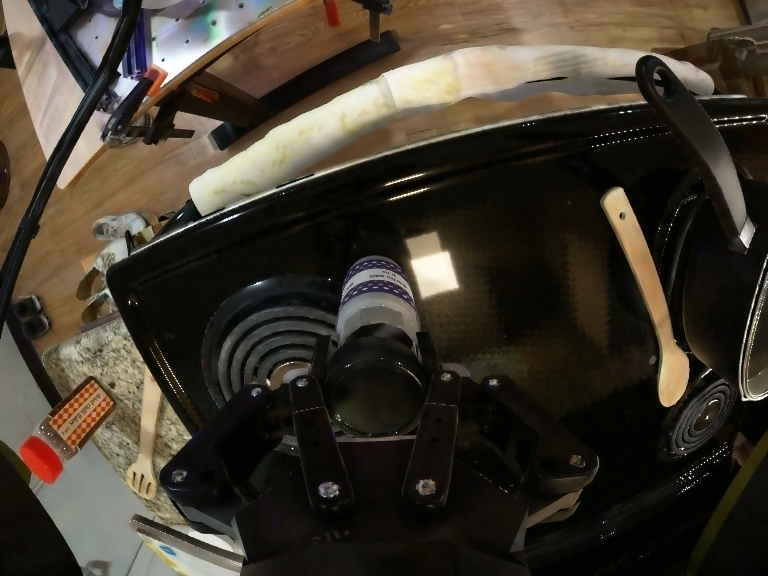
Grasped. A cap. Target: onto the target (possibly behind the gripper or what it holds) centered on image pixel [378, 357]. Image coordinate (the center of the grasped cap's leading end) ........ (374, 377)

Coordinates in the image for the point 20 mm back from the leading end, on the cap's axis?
(375, 402)
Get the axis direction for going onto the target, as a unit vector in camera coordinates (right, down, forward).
[-0.04, -0.33, 0.94]
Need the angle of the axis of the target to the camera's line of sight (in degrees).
30°
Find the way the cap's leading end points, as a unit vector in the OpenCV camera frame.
[-0.04, -0.31, 0.95]
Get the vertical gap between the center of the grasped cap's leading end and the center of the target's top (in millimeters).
4.5 mm
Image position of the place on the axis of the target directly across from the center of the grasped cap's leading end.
(378, 362)
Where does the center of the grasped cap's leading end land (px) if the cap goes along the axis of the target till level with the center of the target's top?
(374, 372)
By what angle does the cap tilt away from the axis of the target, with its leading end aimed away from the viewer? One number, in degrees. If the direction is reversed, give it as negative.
1
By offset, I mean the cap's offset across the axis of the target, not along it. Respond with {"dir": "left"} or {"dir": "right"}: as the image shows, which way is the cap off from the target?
{"dir": "left"}
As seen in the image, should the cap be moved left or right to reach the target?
Right
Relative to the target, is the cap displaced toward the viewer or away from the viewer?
Away from the viewer
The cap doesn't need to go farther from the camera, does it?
No, it doesn't.
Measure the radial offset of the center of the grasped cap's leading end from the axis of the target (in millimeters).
8.5 mm
